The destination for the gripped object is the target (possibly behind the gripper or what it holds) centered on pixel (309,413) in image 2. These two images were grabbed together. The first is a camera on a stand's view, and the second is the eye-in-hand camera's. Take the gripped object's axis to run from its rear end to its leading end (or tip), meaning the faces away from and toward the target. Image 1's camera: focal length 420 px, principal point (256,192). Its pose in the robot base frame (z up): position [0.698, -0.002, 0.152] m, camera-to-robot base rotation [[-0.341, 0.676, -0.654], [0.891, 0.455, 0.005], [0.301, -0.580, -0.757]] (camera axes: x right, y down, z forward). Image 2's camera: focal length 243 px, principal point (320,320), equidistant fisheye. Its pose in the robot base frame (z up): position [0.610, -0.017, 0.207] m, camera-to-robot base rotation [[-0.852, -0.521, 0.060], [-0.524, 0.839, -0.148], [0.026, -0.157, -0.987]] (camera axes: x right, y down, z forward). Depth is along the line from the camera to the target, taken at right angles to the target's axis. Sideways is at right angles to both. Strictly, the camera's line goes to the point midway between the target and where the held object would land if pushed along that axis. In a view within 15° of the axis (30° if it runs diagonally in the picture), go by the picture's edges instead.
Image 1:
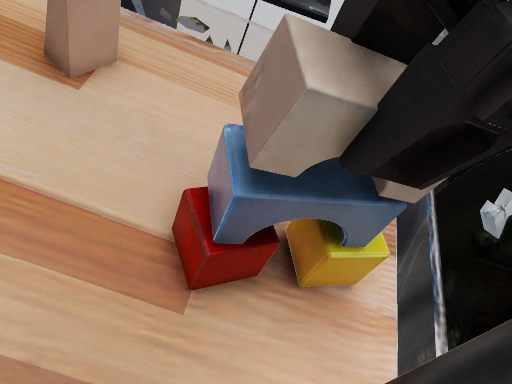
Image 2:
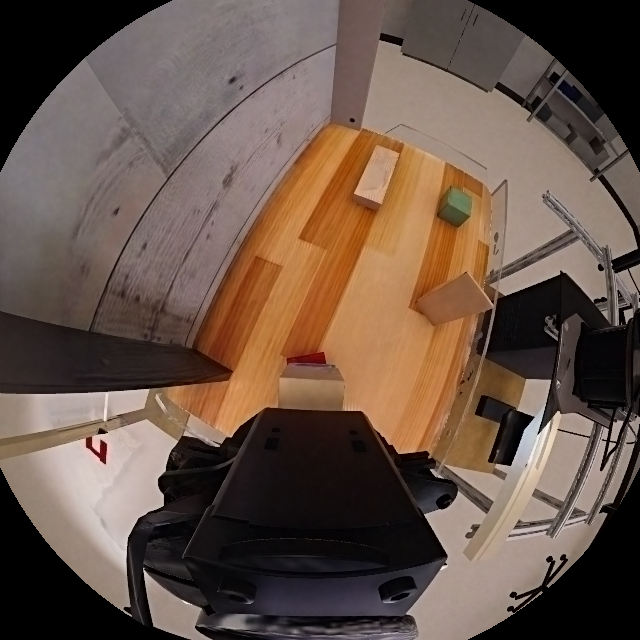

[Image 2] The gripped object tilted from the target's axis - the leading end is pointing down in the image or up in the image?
up

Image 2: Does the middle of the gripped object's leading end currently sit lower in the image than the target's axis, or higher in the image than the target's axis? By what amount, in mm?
0.6 mm lower
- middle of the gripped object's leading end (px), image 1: (329,151)
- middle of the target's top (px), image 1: (318,164)
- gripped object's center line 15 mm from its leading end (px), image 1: (358,118)
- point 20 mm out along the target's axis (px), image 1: (346,121)
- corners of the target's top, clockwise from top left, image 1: (225,121), (383,141), (410,206), (234,194)
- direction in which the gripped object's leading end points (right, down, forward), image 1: [-0.45, 0.57, 0.69]
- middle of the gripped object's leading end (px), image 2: (309,416)
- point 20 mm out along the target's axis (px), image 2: (309,421)
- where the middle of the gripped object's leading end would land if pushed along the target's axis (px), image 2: (309,414)
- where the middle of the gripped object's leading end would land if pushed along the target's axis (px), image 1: (320,164)

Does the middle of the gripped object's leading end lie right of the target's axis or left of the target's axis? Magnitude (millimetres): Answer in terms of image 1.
0.5 mm right
